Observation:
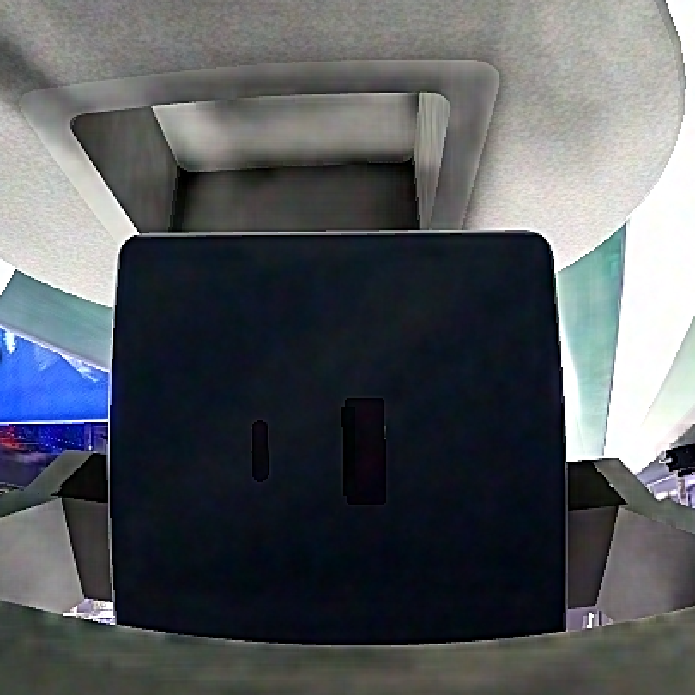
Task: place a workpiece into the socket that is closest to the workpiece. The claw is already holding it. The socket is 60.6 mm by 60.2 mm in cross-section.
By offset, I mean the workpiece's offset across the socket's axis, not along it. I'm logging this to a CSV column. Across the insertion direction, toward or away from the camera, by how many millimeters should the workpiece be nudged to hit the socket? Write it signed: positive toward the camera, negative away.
-5
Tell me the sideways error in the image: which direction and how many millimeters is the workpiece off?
Right, 11 mm
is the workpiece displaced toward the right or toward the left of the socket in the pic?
toward the right
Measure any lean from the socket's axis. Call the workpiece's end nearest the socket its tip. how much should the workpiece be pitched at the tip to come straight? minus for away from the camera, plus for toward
-11.1°
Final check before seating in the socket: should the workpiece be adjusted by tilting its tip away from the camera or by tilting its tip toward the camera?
It should be adjusted by tilting its tip 11.1° away from the camera.
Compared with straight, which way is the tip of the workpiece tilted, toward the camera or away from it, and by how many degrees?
Toward the camera, 11.1°
